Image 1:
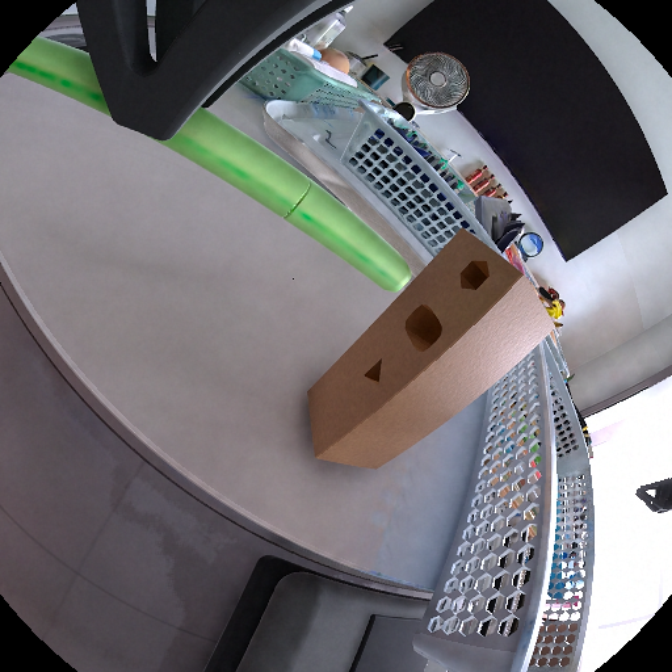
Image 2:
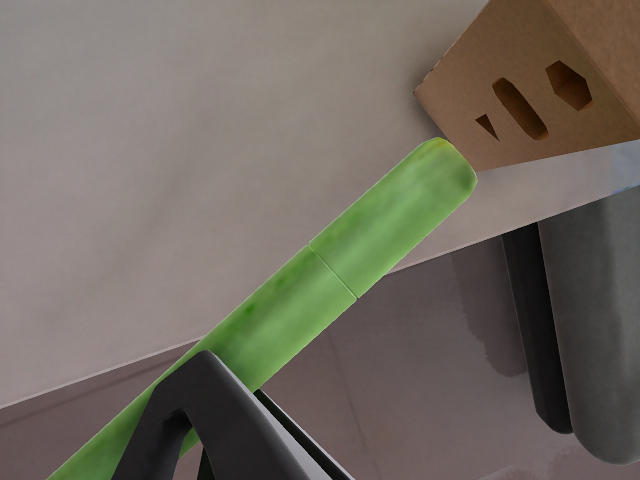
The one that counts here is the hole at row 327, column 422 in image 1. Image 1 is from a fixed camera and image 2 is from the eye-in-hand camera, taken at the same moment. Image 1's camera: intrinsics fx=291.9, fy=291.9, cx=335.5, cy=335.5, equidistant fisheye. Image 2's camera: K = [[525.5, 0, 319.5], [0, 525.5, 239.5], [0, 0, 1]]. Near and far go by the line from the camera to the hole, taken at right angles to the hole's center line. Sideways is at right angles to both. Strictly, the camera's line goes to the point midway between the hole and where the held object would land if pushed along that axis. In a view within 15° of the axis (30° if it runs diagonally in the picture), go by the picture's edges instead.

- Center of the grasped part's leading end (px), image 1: (397, 275)
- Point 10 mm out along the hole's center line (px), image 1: (403, 314)
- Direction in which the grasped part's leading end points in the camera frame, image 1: [0.74, 0.41, 0.54]
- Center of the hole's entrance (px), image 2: (519, 109)
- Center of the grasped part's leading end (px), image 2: (458, 157)
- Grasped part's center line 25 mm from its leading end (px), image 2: (374, 233)
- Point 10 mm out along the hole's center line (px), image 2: (486, 136)
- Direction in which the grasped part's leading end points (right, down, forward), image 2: [0.74, -0.67, 0.01]
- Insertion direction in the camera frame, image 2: [0.77, -0.63, -0.05]
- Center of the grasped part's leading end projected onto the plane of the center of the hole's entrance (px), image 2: (531, 98)
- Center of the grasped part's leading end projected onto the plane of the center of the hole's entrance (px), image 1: (438, 307)
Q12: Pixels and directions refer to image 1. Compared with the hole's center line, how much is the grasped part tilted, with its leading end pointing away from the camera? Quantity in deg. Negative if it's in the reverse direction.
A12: 3.3
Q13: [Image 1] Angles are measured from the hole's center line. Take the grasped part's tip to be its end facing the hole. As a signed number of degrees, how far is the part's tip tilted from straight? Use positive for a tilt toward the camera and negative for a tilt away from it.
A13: -3.3°
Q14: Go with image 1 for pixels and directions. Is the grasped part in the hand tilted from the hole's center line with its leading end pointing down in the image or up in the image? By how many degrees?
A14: 2.8° down
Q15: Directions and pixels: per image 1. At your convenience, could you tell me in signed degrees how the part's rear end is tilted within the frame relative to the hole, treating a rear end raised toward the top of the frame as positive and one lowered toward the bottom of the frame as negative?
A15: +2.8°
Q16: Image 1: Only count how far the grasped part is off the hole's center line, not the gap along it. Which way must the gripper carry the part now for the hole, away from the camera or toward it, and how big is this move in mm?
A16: Away from the camera, 0.9 mm.
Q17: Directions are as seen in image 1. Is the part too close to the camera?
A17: Yes.
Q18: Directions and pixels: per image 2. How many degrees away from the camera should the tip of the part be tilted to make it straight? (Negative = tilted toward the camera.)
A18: -3.3°
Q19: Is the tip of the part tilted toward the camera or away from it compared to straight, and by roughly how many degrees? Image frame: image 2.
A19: Away from the camera, 3.3°
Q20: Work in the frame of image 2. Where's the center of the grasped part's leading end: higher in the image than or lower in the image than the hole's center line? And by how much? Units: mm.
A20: 0.4 mm higher
